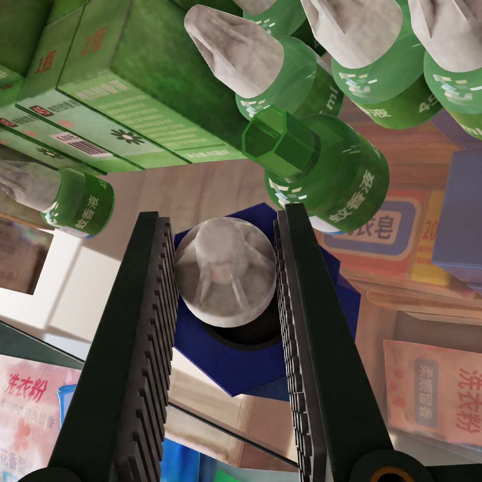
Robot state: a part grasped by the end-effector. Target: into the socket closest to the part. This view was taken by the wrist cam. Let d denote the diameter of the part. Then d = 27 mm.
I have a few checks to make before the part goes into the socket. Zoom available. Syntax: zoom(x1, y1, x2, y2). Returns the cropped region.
zoom(140, 190, 350, 400)
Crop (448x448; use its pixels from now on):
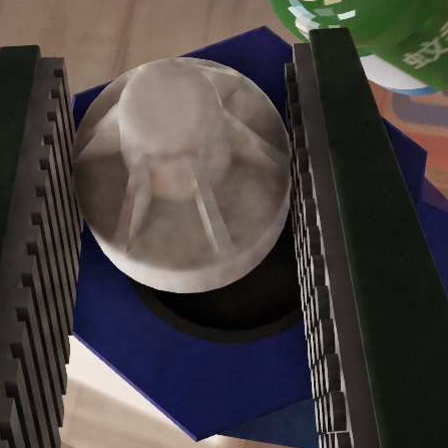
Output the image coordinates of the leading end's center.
[187, 189]
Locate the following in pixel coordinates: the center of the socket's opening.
[231, 224]
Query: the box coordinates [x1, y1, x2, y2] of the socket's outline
[128, 123, 335, 329]
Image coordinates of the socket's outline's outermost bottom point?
[232, 330]
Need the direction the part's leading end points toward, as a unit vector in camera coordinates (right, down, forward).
[0.02, 0.28, 0.96]
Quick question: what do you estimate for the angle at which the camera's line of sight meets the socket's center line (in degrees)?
8 degrees
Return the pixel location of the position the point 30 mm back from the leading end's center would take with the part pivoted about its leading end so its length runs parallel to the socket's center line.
[175, 143]
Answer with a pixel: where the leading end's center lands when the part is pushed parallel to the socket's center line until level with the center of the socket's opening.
[189, 197]
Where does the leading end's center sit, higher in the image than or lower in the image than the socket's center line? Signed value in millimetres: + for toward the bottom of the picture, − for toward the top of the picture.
-4
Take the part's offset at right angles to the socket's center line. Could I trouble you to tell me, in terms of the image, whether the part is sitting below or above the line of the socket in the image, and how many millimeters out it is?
Above, 4 mm
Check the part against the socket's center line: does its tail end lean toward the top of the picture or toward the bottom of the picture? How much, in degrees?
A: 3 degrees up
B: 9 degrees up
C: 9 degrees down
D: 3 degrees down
A
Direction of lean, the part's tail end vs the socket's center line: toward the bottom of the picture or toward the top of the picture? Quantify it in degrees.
up, 3 degrees
